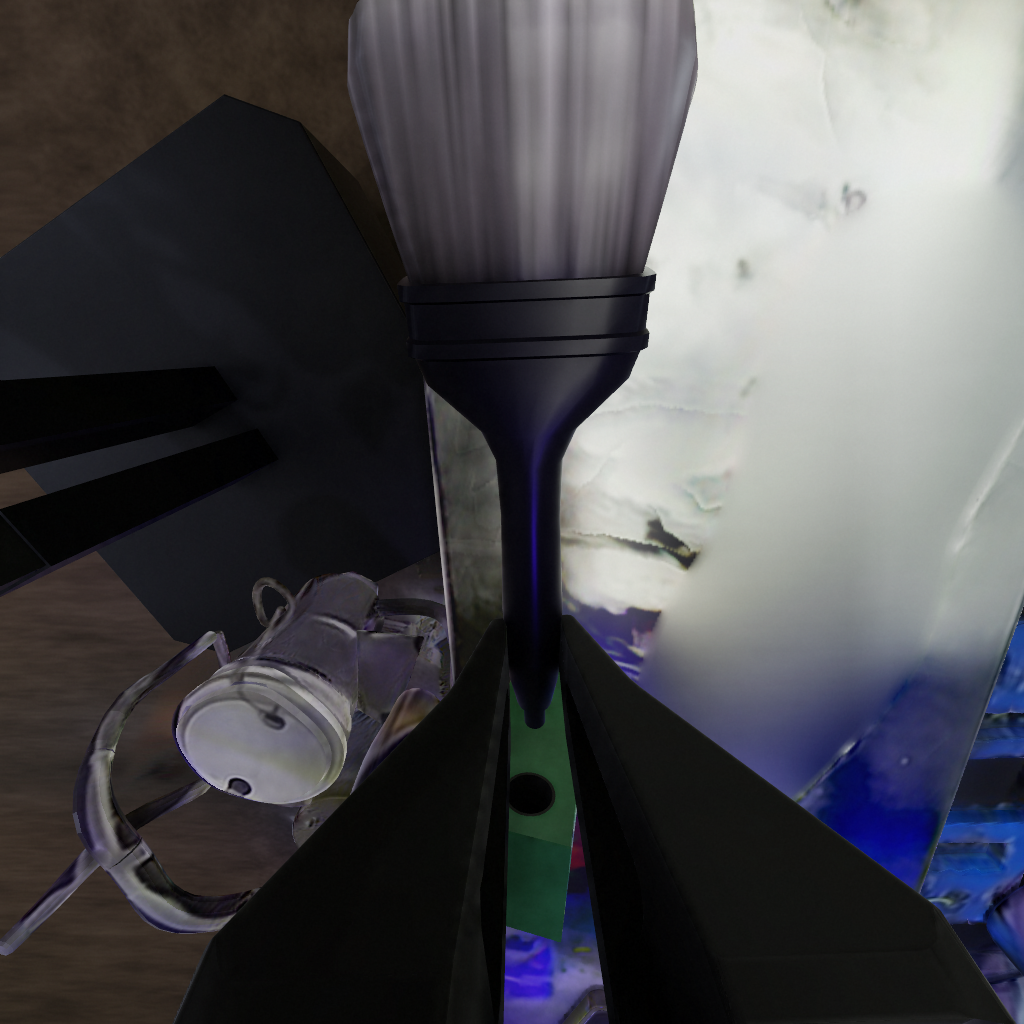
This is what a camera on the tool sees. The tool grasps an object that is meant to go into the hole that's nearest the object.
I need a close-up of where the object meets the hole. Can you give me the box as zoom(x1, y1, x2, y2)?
zoom(360, 540, 720, 900)
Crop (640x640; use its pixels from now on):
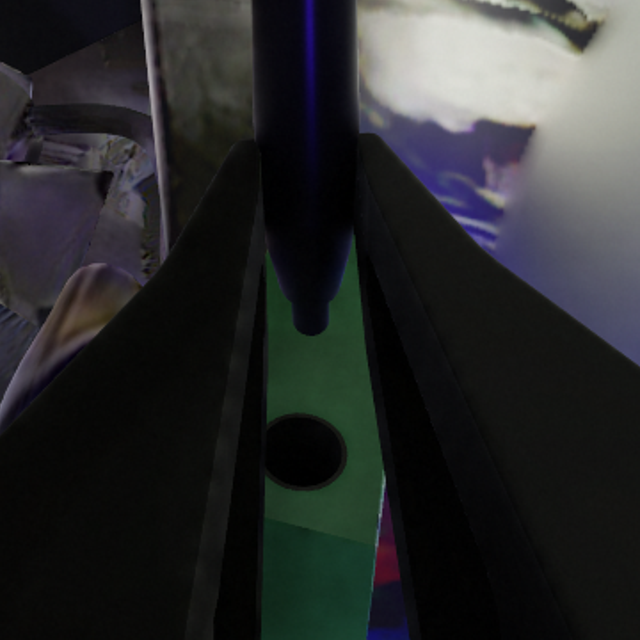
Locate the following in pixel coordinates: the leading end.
(310, 318)
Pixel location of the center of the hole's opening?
(301, 450)
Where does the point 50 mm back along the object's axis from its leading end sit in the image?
(305, 77)
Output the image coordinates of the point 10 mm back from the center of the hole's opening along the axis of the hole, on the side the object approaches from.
(304, 403)
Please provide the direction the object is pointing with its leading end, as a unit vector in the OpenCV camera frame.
[0.04, 0.82, 0.58]
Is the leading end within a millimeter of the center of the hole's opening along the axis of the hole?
no
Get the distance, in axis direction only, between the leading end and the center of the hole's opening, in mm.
27.0 mm
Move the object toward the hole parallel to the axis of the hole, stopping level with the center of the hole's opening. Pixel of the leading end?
(302, 451)
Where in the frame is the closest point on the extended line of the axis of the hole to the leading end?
(309, 317)
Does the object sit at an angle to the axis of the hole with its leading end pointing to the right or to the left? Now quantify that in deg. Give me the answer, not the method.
right, 2.7°
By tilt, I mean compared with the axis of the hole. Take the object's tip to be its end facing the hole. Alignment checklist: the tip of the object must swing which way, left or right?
left
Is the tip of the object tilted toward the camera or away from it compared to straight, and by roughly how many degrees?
Away from the camera, 16.2°
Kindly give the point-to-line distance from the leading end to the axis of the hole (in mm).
0.3 mm
